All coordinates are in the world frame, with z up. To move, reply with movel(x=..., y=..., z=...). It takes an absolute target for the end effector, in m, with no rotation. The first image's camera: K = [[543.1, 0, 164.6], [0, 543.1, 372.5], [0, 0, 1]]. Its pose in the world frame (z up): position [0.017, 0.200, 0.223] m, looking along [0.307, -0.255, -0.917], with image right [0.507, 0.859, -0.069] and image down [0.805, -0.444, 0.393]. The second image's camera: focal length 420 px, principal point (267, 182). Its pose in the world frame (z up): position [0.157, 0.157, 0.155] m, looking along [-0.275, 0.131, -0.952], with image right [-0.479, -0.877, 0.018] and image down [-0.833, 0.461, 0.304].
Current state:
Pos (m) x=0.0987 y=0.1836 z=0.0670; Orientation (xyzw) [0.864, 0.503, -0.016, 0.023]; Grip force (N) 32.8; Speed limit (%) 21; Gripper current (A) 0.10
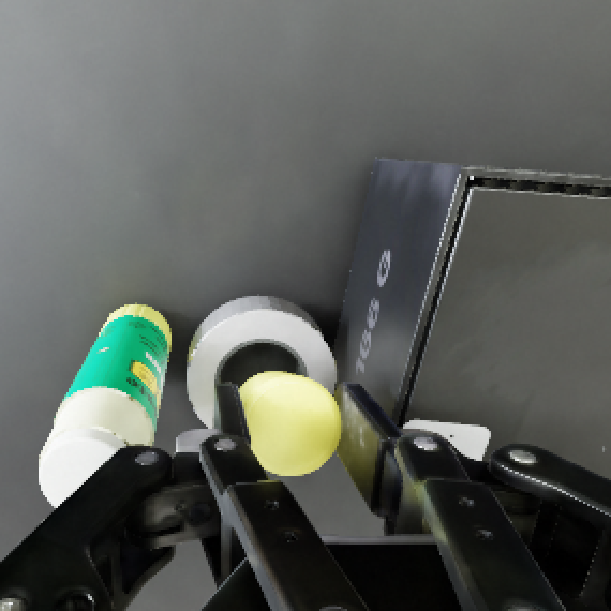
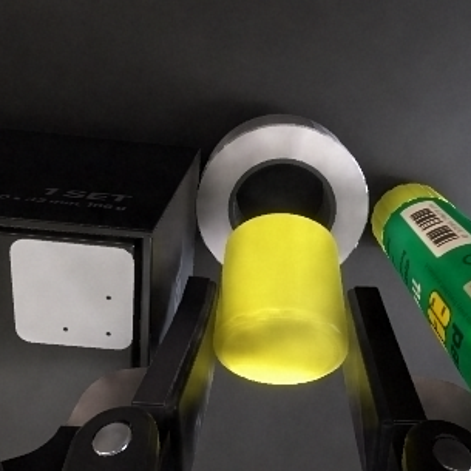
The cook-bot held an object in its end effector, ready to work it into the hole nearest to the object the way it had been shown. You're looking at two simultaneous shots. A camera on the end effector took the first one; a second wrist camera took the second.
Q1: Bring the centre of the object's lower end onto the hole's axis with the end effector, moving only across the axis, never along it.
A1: movel(x=0.0985, y=0.1816, z=0.0670)
